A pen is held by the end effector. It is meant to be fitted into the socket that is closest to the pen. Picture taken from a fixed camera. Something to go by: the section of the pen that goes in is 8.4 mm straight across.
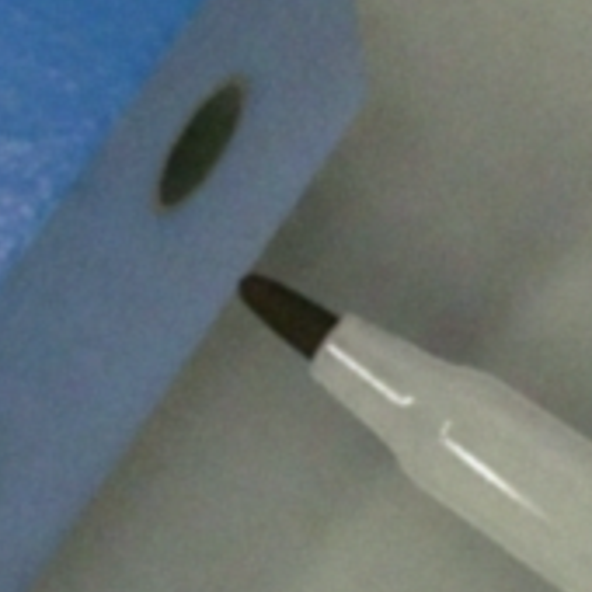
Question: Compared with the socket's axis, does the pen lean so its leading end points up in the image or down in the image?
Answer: Up
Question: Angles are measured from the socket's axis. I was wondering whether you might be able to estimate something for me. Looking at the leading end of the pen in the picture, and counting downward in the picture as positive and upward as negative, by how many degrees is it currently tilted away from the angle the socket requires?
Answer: -2.0°
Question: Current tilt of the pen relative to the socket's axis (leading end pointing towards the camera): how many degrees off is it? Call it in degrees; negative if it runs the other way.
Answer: 3.5
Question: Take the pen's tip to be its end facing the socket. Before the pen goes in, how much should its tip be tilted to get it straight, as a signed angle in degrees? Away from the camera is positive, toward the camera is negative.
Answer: +3.5°
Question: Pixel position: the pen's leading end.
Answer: (240, 280)
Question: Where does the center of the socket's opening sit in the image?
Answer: (201, 146)
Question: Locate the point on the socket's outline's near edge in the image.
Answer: (183, 131)
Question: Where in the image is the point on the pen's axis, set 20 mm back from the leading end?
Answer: (501, 462)
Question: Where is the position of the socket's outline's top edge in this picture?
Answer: (239, 86)
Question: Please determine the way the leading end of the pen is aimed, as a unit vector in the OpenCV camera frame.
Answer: [-0.81, -0.57, 0.12]
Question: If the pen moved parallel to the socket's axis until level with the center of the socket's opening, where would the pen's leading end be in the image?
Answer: (151, 222)
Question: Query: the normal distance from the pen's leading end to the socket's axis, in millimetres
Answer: 5.9 mm
